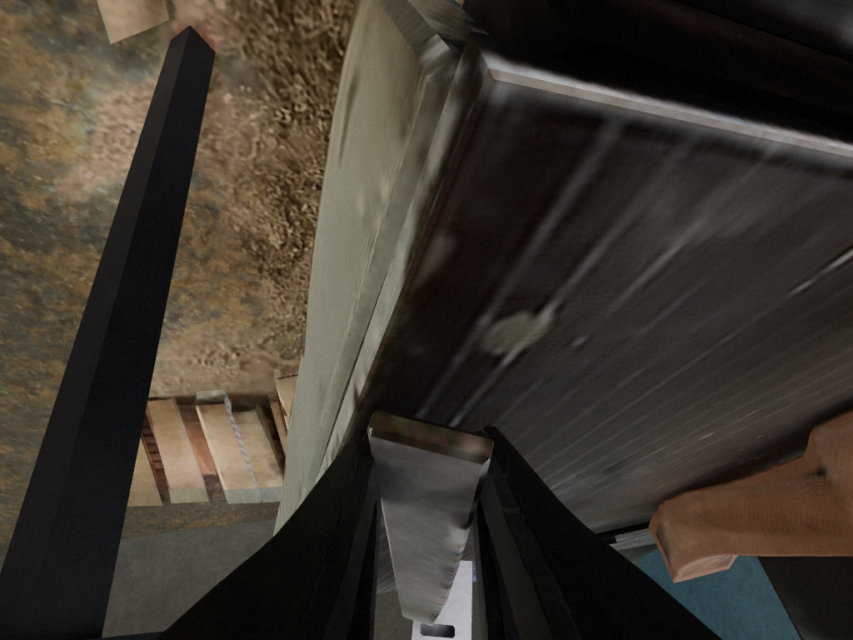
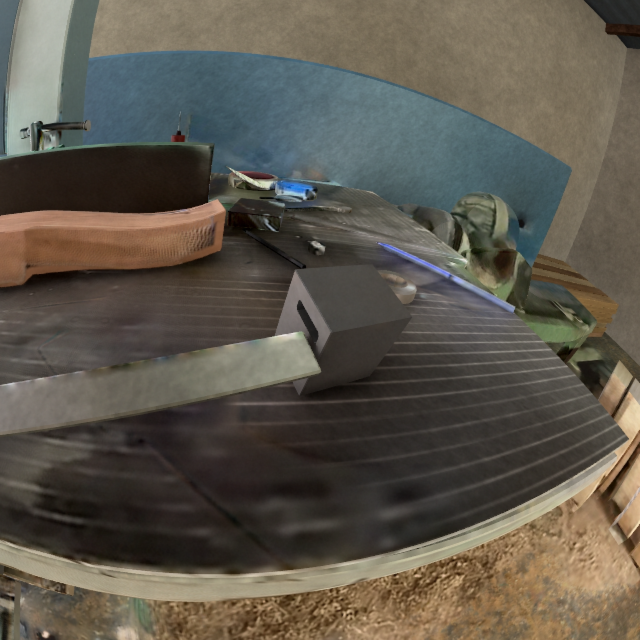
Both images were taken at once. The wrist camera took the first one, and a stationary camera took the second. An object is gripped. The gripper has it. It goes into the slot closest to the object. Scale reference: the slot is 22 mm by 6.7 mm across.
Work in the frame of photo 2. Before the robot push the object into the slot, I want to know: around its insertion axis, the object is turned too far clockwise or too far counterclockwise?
Too far clockwise

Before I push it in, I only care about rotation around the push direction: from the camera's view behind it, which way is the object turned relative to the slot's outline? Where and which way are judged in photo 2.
Clockwise

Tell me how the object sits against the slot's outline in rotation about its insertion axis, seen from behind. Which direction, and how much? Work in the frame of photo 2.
Clockwise, 11 degrees

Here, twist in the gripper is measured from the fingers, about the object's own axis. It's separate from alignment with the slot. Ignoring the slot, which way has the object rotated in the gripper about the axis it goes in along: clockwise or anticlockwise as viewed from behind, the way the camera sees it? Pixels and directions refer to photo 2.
clockwise

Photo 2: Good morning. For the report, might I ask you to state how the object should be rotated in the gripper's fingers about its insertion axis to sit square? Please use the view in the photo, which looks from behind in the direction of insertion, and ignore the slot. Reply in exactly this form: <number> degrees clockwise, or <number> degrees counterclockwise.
16 degrees counterclockwise

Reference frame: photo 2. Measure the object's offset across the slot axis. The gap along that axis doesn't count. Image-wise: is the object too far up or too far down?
Too far down

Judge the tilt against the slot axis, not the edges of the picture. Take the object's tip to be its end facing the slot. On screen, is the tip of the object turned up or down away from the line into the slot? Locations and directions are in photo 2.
up

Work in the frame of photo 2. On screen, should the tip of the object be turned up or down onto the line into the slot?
down

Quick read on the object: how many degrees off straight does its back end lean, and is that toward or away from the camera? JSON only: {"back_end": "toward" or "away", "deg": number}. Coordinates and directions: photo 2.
{"back_end": "away", "deg": 4}

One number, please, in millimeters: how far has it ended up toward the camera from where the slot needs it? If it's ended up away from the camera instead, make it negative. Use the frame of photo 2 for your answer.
+2 mm

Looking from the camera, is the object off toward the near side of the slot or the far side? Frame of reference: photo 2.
Near side

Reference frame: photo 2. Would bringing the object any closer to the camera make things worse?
Yes
